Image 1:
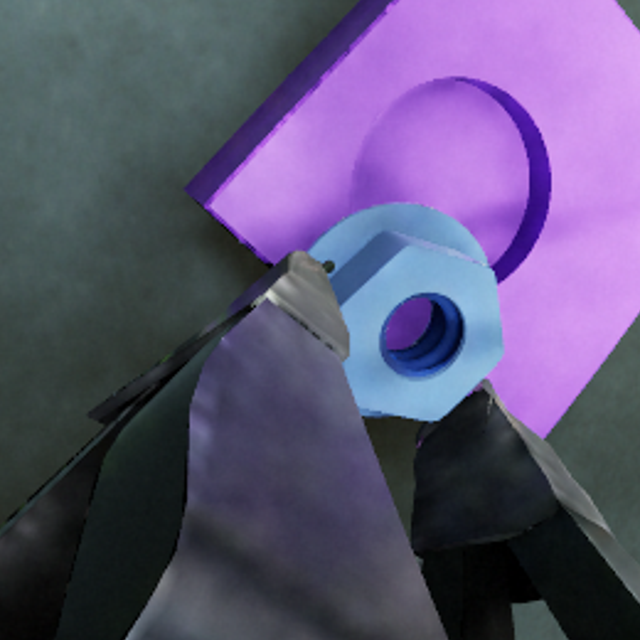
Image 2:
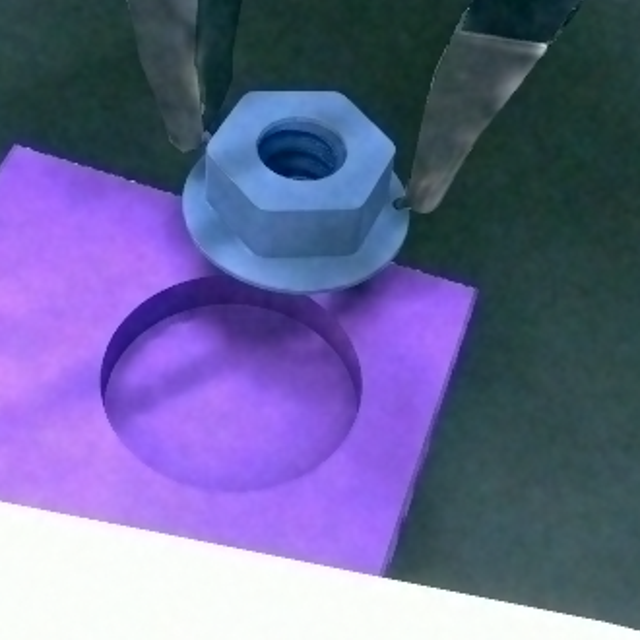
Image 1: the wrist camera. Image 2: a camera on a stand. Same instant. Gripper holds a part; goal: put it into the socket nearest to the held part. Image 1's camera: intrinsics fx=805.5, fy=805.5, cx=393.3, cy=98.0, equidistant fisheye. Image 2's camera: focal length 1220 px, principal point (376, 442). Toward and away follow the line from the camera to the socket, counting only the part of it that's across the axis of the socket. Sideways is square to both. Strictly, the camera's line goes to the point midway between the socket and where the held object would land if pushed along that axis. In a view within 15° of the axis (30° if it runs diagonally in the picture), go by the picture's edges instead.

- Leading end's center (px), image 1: (391, 311)
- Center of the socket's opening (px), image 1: (457, 190)
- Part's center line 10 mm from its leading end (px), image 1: (416, 331)
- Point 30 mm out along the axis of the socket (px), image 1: (556, 212)
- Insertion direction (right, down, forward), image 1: [-0.39, 0.00, 0.92]
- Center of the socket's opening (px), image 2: (232, 377)
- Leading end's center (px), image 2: (296, 210)
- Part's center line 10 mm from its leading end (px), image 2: (301, 160)
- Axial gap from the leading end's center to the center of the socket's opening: 12 mm
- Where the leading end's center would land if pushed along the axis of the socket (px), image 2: (292, 263)
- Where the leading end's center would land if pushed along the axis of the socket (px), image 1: (362, 293)

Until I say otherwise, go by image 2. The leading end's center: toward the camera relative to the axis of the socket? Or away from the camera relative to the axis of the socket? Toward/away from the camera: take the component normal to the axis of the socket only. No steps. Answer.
Away

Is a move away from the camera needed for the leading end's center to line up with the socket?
No

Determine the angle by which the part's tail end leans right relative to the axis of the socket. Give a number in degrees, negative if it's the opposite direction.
0

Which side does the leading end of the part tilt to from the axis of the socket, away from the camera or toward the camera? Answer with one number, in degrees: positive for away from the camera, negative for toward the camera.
-3
